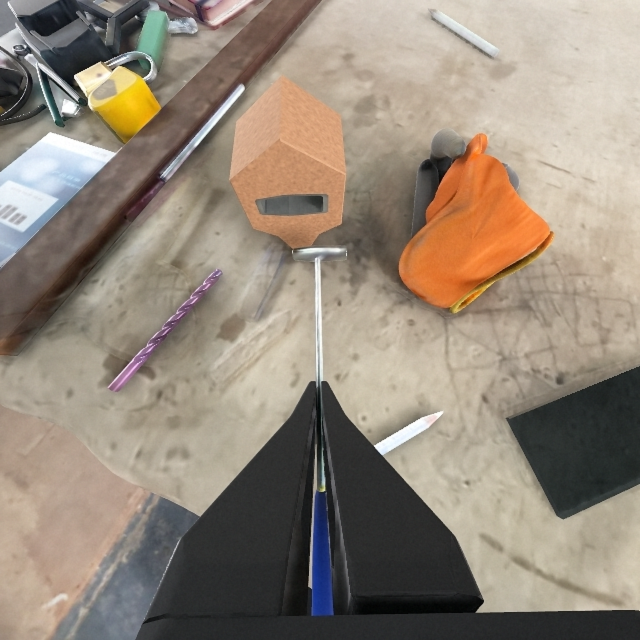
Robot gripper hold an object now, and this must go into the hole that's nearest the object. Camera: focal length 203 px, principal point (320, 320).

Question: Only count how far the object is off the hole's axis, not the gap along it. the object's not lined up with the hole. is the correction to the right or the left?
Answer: to the left

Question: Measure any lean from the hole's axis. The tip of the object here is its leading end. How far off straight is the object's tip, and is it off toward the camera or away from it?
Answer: 6°, away from the camera

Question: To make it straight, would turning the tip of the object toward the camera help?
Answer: Yes

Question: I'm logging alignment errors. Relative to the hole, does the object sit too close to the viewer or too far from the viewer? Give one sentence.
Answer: It sits too far from the viewer.

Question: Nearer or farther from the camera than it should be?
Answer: farther

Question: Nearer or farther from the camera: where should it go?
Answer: nearer
